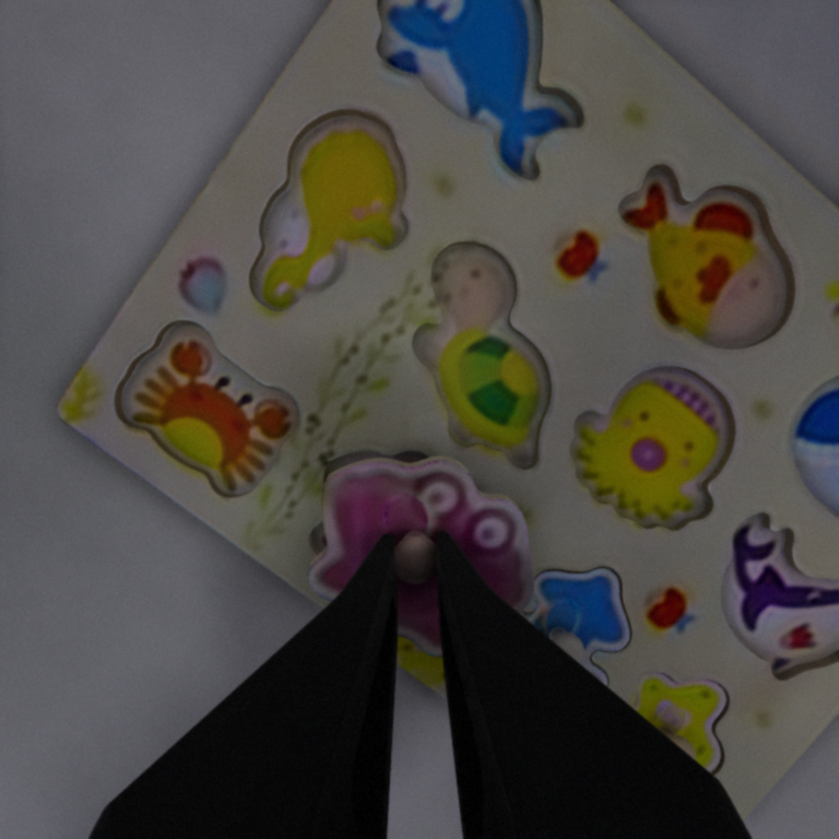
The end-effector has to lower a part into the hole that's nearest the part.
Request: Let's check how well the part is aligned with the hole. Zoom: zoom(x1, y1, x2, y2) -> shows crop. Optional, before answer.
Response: zoom(210, 340, 600, 730)
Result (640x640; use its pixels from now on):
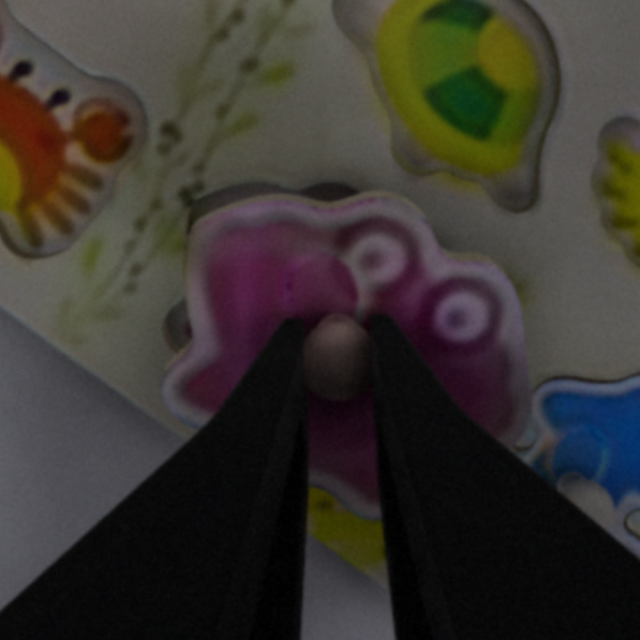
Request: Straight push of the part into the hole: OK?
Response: No. Tilt the part's rear end 5 degrees towards the camera, pivoting on its leading end. Move the part 7.8 mm left and 5.9 mm away from the camera. Then guide it straight in.
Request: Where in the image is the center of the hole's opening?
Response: (309, 303)
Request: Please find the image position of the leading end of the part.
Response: (349, 342)
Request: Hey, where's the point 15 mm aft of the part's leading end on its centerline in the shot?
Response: (354, 391)
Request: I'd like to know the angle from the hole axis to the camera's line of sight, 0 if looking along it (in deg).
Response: 20 degrees
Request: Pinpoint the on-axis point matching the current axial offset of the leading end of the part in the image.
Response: (303, 376)
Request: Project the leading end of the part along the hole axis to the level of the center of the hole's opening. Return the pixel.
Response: (345, 277)
